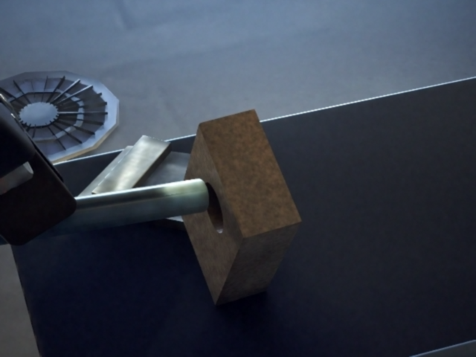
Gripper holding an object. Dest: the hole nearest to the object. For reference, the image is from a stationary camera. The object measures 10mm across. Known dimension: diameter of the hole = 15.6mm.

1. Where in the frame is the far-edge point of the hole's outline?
(206, 209)
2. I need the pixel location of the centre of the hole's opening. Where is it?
(213, 207)
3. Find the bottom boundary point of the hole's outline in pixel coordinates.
(220, 233)
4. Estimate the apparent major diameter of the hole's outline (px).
52 px
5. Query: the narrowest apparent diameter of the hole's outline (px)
14 px
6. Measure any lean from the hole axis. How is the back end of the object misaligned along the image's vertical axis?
Tilted up
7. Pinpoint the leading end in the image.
(202, 195)
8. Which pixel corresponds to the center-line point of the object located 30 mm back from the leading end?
(106, 210)
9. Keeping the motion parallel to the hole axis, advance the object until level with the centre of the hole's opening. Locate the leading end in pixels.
(211, 192)
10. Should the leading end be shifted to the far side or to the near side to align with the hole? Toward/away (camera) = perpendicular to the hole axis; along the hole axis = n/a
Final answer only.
far side
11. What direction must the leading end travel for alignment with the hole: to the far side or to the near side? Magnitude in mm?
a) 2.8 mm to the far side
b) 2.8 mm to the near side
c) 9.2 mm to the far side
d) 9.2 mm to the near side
a
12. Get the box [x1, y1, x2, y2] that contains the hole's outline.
[203, 182, 223, 233]
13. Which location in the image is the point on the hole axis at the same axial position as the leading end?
(204, 210)
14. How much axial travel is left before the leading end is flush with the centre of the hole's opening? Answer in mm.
3.0 mm
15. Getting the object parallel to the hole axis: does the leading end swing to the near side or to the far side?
near side
